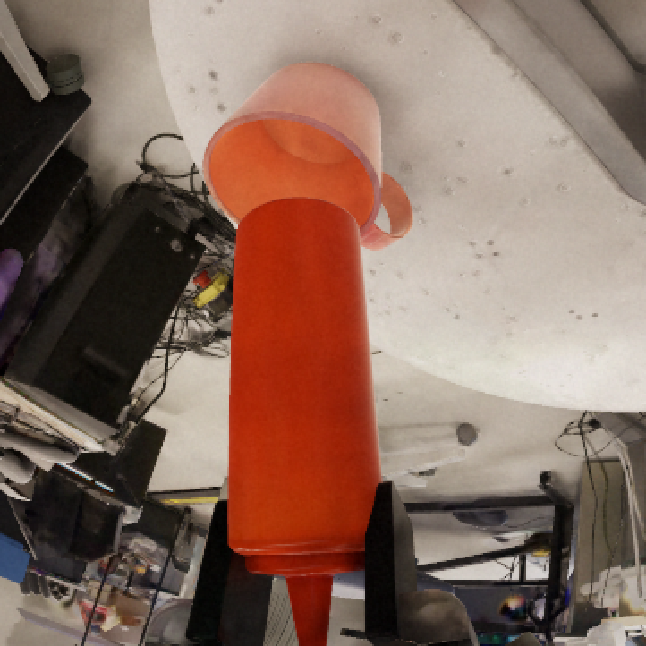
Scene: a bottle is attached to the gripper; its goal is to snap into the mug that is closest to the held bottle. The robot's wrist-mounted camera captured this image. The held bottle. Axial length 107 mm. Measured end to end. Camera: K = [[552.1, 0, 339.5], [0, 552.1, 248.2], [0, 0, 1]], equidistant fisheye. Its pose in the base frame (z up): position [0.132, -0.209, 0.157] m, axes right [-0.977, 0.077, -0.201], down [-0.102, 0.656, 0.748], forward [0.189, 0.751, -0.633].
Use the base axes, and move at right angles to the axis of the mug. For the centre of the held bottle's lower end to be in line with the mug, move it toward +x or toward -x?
+x

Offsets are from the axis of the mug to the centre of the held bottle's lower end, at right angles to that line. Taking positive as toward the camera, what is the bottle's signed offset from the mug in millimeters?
+7.2 mm

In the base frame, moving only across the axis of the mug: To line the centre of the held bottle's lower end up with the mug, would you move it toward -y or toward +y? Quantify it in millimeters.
+y, 4.3 mm

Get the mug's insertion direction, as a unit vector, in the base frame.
[0.00, 0.00, -1.00]

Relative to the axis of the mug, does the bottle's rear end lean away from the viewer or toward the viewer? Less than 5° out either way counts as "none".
none

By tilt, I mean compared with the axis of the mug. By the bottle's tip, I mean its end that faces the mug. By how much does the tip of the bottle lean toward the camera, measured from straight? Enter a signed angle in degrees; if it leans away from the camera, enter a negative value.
3.3°

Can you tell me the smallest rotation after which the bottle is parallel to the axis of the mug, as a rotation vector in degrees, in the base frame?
[9, 14, 0]

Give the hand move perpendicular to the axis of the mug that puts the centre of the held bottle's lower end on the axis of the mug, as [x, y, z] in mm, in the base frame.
[8.6, 4.3, 0.0]

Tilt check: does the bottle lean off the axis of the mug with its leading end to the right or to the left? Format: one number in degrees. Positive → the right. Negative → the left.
-16.5

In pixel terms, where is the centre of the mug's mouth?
(288, 189)

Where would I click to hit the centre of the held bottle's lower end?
(297, 228)

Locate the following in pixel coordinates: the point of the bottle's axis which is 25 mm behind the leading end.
(299, 310)

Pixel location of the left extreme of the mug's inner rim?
(208, 160)

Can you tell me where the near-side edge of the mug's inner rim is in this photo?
(310, 126)

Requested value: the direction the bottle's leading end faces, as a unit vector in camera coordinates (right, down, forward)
[-0.06, -0.84, 0.53]

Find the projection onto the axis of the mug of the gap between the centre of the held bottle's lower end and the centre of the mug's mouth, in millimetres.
19.4 mm

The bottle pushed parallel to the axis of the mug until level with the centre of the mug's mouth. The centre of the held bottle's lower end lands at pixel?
(314, 181)

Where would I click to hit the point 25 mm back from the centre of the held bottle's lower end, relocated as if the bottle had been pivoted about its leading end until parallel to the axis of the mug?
(273, 301)
